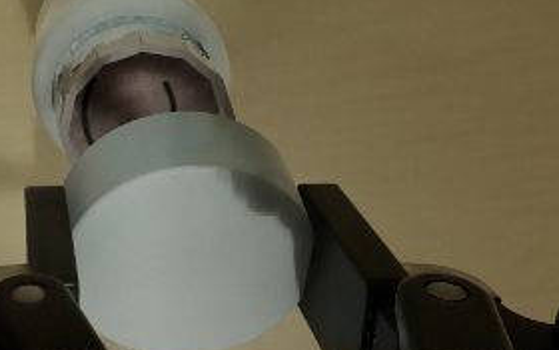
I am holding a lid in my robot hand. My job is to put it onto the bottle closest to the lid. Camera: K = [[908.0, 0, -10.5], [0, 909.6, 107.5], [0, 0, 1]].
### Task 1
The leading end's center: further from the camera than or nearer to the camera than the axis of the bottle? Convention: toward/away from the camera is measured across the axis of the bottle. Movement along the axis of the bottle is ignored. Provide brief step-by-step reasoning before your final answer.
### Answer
Leading end at (175,209), bottle at (147,127)
Gap along the axis ≈ 29.6 mm
Pushed straight on, it lands at (157,155)
Its miss has a component of 29.7 px further from the camera
Scale that way ≈ 4.3 px/mm
Offset = 29.7 / 4.3 = 6.9 mm
Answer: further

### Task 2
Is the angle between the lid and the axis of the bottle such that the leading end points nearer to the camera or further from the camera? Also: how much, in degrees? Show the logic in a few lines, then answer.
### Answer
Leading end at (175,209)
10 mm back along its center line: (182,243)
If it were straight, that would be at (182,231)
The difference has a component of 12.8 px further from the camera
At about 5.1 px/mm, that's 12.8 / 5.1 = 2.5 mm
Its tail end leans asin(2.5 / 10) = 14° that way, so its leading end points nearer to the camera
Answer: nearer, 14 deg

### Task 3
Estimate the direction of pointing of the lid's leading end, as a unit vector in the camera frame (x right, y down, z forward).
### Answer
[0.04, -0.53, 0.85]

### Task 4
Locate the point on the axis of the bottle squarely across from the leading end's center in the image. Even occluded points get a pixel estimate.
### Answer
(163,177)
